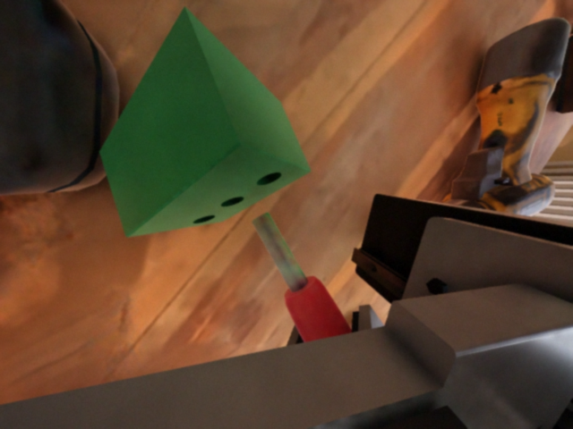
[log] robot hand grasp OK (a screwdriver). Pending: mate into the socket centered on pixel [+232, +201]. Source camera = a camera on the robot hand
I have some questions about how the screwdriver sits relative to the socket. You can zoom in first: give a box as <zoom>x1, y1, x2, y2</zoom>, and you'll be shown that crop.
<zoom>180, 120, 340, 280</zoom>
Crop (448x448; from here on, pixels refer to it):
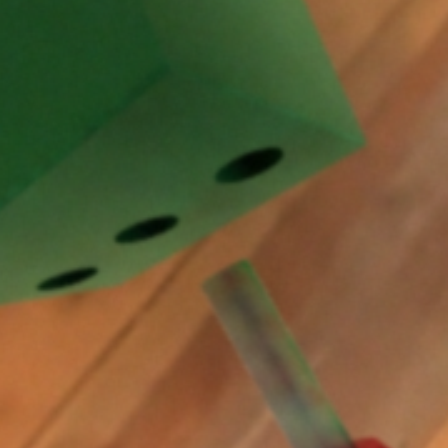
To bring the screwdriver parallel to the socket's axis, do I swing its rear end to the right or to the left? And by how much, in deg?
8° left
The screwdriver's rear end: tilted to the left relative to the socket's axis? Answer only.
no
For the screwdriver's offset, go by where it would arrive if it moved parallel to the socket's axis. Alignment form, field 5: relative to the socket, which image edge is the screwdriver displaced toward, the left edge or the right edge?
Right edge
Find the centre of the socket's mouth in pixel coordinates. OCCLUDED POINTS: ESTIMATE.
(147,229)
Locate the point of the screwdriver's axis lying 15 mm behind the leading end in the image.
(276,364)
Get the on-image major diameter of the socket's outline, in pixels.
68
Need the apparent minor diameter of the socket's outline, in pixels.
18
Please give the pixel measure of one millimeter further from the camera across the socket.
2.0
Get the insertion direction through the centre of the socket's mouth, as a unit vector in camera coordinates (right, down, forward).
[-0.38, -0.92, 0.10]
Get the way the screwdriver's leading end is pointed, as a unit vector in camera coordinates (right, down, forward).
[-0.50, -0.86, 0.06]
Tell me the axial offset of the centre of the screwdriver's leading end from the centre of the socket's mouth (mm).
9.7
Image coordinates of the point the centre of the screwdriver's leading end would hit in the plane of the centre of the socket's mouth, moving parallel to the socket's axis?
(199,210)
